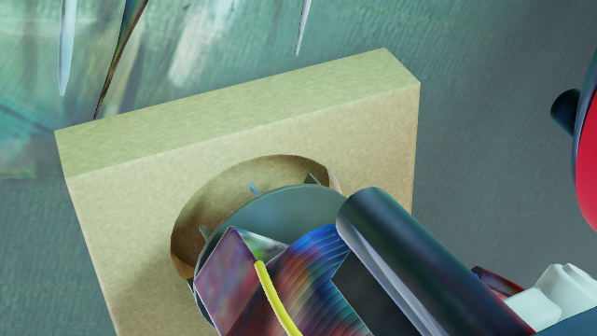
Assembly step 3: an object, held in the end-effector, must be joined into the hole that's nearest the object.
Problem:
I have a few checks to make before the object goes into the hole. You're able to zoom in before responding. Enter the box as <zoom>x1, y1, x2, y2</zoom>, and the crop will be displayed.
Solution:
<zoom>80, 36, 380, 336</zoom>
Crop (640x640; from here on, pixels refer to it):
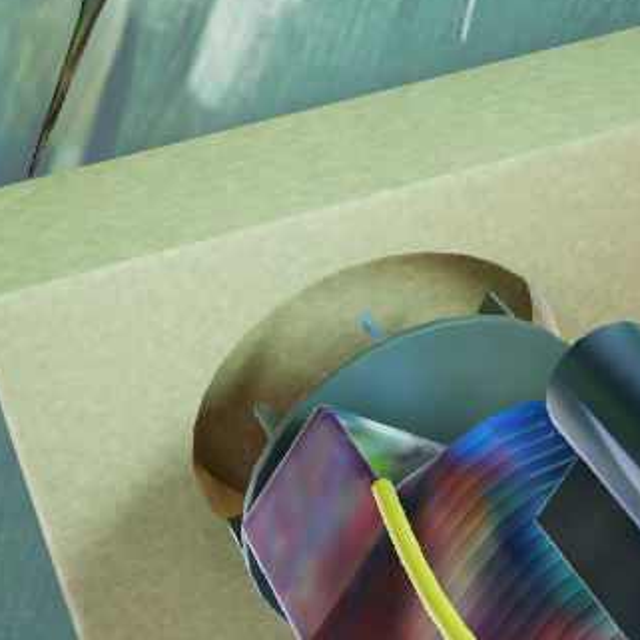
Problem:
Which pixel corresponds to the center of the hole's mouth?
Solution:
x=385, y=413
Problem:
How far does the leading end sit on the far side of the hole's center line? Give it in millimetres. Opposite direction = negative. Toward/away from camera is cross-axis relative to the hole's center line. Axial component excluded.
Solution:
6
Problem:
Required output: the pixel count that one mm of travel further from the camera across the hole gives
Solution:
4.1
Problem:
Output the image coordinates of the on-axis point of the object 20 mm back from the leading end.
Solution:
x=461, y=528
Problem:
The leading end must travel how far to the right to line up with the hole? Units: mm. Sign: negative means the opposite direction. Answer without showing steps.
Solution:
-1
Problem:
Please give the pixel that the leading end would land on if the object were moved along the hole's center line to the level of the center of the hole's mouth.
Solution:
x=398, y=432
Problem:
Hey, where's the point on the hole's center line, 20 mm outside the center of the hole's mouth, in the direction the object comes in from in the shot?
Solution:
x=426, y=492
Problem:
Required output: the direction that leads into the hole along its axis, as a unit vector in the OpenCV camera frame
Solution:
[-0.37, -0.58, 0.73]
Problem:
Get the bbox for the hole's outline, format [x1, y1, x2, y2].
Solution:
[192, 252, 562, 555]
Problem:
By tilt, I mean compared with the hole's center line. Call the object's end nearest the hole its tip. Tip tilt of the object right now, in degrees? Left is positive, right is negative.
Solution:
+5°
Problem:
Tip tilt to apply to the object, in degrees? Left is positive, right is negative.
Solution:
-5°
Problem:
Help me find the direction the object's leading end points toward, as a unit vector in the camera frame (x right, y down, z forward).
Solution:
[-0.43, -0.48, 0.76]
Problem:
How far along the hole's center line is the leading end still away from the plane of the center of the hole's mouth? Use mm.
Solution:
6 mm
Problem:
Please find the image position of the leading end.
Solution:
x=410, y=456
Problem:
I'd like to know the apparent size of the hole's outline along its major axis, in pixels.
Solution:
393
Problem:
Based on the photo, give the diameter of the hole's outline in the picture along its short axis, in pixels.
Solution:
271
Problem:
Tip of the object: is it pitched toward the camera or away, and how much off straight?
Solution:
Away, 4°
